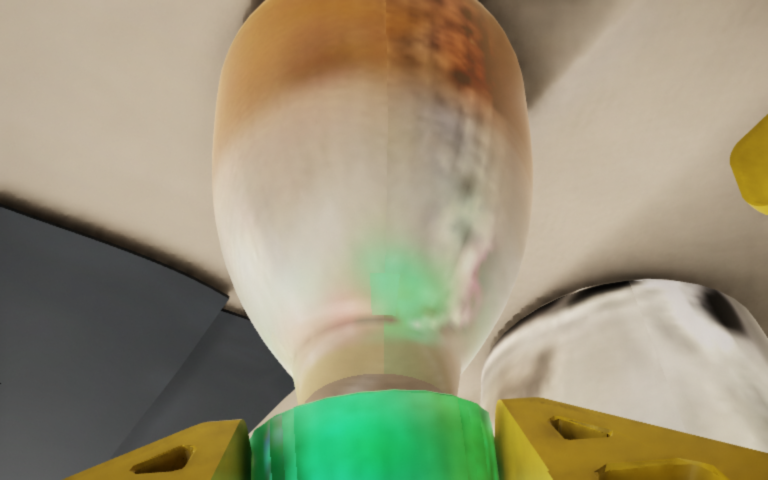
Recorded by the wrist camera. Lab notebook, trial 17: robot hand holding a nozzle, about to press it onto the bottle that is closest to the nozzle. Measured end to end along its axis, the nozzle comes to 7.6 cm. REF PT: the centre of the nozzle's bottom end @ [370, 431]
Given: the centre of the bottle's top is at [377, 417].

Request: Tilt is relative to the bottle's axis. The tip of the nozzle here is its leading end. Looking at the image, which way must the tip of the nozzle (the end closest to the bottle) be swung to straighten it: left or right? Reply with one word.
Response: right
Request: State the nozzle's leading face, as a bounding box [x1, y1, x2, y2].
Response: [248, 386, 490, 466]
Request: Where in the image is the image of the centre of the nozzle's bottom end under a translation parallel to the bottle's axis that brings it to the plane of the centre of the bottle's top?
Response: [369, 363]
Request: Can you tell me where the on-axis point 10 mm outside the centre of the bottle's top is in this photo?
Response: [378, 477]
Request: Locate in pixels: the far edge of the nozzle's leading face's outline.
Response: [369, 465]
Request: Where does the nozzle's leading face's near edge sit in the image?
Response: [371, 387]
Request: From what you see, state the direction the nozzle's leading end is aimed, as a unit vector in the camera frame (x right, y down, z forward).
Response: [-0.10, -0.85, 0.52]
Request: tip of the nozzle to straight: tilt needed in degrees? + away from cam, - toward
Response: +13°
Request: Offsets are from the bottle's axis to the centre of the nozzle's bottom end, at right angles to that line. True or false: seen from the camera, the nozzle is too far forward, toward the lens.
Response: True
